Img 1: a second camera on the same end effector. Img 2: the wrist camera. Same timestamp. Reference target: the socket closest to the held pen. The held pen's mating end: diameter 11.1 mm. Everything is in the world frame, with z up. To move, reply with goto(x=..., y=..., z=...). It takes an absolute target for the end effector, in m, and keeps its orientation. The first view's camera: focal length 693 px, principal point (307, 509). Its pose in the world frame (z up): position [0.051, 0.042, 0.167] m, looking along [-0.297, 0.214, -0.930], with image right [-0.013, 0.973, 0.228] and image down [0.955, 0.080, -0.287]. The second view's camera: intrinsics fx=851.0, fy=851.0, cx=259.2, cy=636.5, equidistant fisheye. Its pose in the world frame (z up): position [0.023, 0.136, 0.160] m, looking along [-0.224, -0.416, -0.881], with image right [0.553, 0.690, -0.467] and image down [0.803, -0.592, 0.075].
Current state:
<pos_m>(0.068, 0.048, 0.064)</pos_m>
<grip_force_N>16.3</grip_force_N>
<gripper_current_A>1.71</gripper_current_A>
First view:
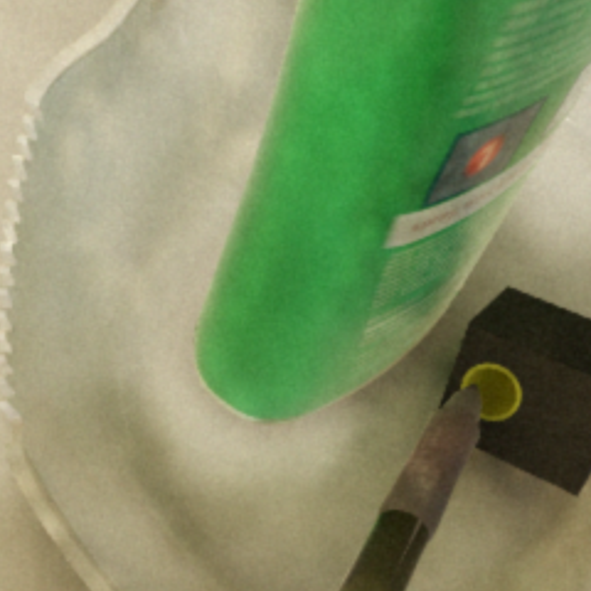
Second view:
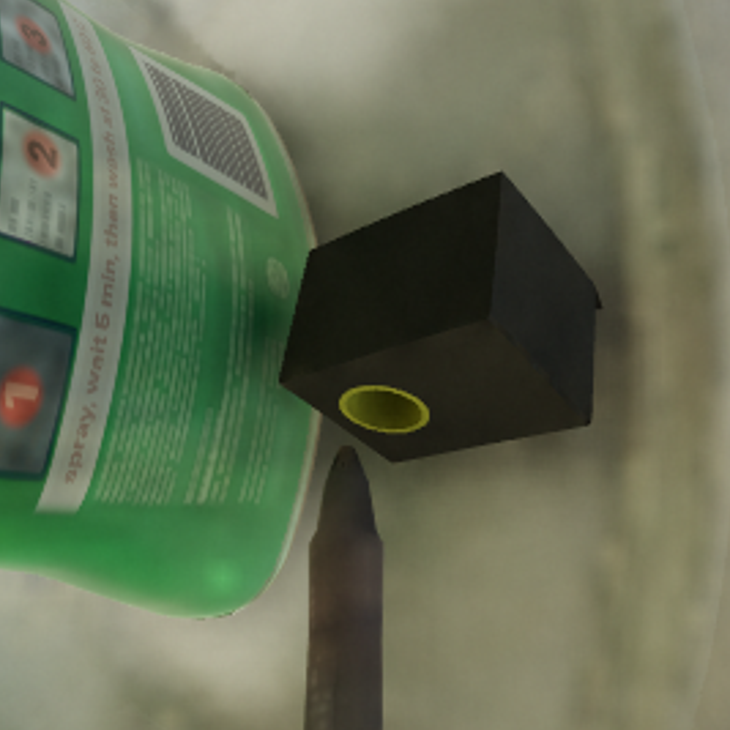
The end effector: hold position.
goto(x=0.068, y=0.048, z=0.064)
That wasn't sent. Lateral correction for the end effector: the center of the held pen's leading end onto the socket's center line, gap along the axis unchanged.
goto(x=0.071, y=0.050, z=0.061)
